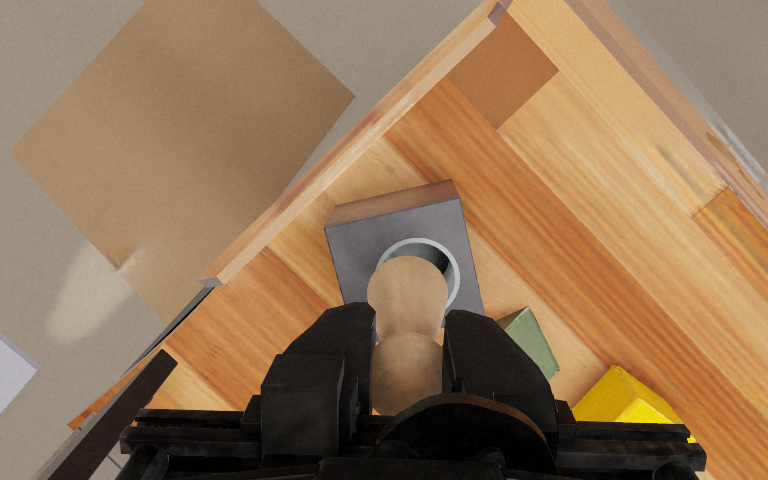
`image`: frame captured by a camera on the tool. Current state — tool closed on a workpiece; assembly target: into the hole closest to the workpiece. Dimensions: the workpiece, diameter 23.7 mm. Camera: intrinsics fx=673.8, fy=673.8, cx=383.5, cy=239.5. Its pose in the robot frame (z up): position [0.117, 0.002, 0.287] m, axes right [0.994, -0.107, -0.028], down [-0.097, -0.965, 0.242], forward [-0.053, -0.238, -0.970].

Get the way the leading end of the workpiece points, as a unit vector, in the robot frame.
[0.01, 0.05, -1.00]

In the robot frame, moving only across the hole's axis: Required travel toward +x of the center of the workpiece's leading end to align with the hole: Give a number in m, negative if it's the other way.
0.0031

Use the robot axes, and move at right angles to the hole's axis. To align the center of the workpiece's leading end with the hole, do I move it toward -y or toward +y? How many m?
-y, 0.0026 m

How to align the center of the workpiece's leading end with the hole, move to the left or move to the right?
right

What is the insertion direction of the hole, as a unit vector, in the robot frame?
[0.00, 0.00, -1.00]

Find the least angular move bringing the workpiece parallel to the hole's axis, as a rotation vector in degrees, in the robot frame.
[-3, 0, 0]

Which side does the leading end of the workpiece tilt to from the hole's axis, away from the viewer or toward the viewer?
toward

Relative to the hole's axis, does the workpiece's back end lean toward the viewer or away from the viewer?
away

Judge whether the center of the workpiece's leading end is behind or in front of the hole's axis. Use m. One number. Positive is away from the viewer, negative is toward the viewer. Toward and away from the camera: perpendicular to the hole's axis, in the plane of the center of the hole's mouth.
-0.0024

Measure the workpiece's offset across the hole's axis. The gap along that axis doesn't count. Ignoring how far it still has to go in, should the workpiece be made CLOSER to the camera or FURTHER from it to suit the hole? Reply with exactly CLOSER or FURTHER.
FURTHER
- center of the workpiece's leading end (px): (407, 293)
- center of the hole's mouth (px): (417, 279)
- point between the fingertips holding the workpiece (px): (408, 350)
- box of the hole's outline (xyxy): [379, 242, 455, 314]
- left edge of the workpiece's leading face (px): (367, 295)
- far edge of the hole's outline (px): (418, 315)
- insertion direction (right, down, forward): [0.03, -0.24, 0.97]
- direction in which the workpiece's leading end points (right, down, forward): [0.03, -0.29, 0.96]
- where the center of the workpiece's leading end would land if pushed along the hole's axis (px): (407, 272)
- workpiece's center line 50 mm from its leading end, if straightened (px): (408, 365)
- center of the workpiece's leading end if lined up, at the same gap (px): (418, 301)
